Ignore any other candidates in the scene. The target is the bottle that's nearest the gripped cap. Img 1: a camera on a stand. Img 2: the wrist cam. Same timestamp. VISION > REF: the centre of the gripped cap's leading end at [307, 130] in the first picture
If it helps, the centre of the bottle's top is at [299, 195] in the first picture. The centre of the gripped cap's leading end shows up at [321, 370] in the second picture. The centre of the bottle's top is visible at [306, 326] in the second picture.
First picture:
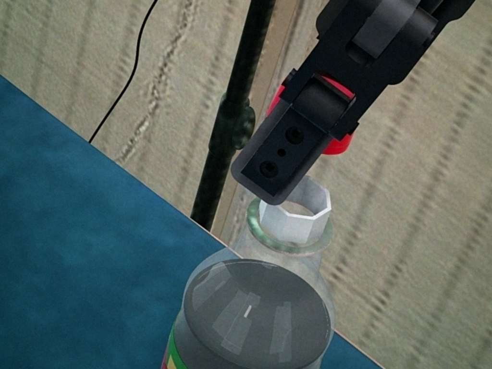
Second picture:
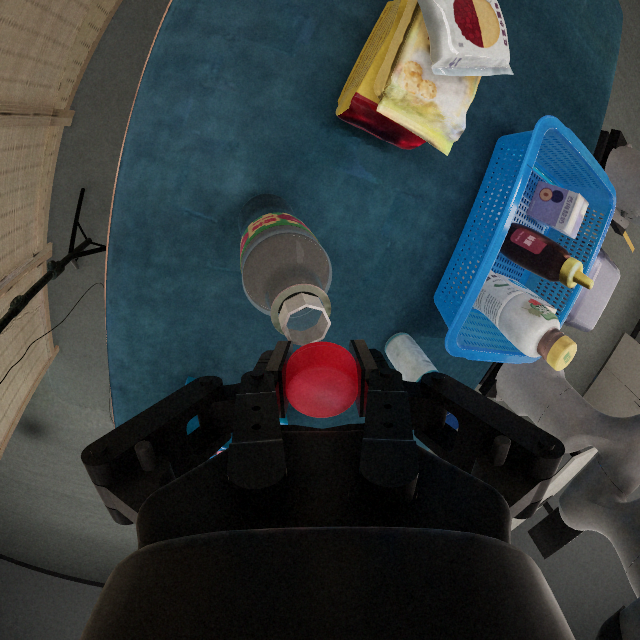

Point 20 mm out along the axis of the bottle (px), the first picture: [313, 154]
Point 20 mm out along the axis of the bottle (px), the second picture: [315, 349]
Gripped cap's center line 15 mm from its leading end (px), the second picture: [321, 393]
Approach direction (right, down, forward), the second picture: [-0.24, -0.52, 0.82]
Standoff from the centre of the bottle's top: 29.1 mm
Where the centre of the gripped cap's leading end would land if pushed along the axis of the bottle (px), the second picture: [307, 334]
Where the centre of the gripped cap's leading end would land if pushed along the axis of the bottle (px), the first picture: [286, 190]
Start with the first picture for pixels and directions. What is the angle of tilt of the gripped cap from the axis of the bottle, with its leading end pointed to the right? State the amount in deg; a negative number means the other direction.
-5
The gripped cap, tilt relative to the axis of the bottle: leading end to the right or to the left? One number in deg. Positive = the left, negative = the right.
5
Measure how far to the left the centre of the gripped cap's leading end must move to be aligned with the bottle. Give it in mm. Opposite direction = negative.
-4.8
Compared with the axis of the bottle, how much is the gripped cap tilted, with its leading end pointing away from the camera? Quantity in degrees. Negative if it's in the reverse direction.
-13
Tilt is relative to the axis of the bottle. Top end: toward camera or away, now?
away
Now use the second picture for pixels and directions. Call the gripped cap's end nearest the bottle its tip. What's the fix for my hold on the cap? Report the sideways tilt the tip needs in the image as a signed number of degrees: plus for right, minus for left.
-12°
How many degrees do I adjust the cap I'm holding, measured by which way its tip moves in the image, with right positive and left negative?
-12°
